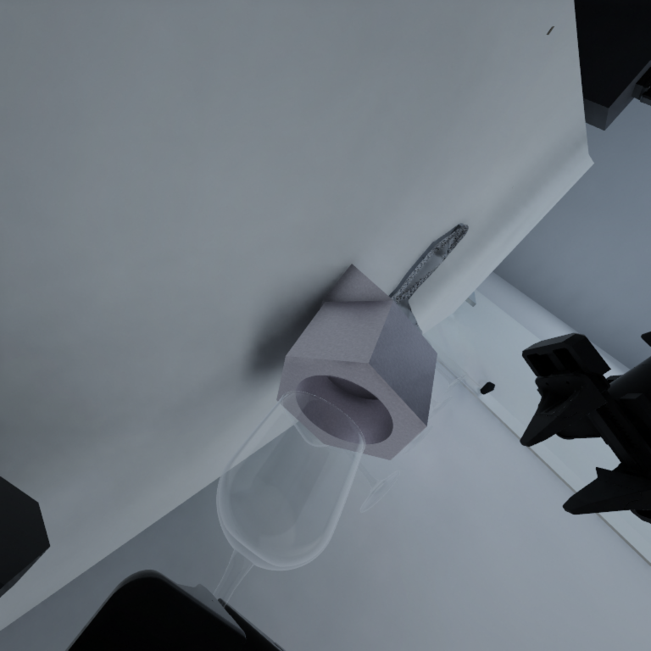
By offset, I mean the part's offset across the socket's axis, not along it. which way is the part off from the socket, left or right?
left
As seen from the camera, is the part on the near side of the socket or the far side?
far
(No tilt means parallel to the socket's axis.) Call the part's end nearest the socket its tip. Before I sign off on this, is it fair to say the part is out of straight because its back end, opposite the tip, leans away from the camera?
Yes
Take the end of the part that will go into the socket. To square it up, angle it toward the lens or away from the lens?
Away from the lens
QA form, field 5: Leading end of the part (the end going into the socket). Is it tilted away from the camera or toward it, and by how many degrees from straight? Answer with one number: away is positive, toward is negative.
-4°
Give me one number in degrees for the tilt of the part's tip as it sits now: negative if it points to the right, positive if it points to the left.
-5°
